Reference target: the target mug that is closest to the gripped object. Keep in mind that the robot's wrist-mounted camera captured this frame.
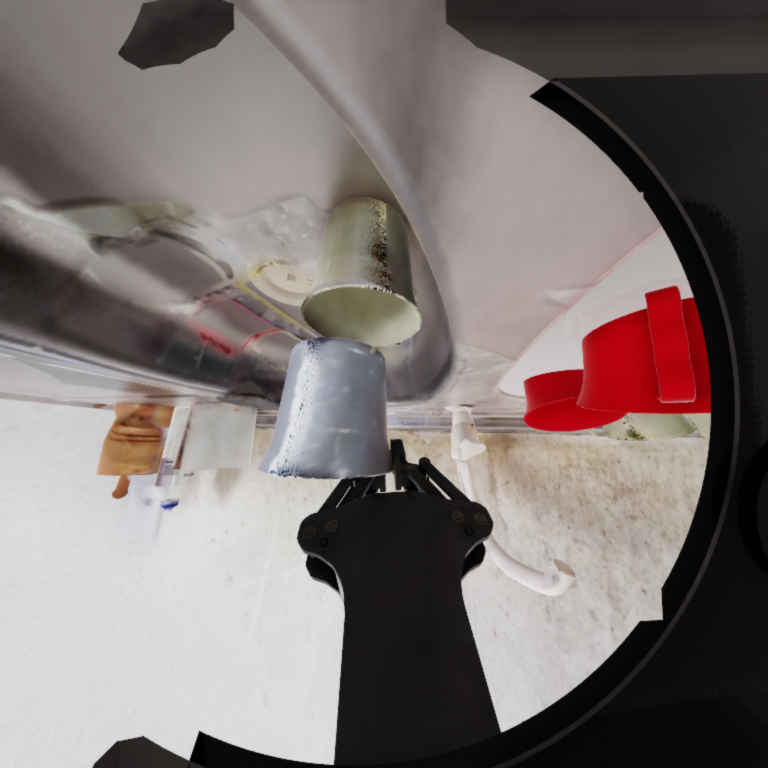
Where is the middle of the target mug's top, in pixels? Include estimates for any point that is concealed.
[362, 323]

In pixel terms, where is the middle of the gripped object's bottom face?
[340, 351]

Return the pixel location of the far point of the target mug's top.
[359, 346]

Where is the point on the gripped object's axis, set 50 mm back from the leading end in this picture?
[335, 416]

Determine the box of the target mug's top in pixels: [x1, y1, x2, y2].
[301, 285, 421, 347]

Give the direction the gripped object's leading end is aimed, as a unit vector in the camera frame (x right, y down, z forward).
[0.03, -0.98, 0.21]

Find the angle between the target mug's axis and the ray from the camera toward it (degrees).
61°

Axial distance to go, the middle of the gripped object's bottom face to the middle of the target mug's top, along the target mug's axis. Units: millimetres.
19.6 mm

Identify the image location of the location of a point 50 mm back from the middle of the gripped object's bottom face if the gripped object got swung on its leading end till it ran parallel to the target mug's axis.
[335, 416]

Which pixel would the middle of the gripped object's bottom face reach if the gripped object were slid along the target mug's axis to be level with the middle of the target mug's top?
[342, 328]

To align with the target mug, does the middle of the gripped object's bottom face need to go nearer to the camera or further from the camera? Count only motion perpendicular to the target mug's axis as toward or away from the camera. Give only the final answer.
Nearer

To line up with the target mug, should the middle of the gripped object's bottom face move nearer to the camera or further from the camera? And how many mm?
Nearer, 11.2 mm

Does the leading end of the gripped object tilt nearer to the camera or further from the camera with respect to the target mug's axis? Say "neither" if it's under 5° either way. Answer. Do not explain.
neither

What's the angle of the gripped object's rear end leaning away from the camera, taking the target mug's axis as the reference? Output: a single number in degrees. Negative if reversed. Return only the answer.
2

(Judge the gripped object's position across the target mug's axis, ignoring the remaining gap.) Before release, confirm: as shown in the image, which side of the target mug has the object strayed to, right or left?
Left

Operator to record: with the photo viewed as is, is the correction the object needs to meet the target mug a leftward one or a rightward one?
Rightward

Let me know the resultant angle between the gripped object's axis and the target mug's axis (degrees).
2°
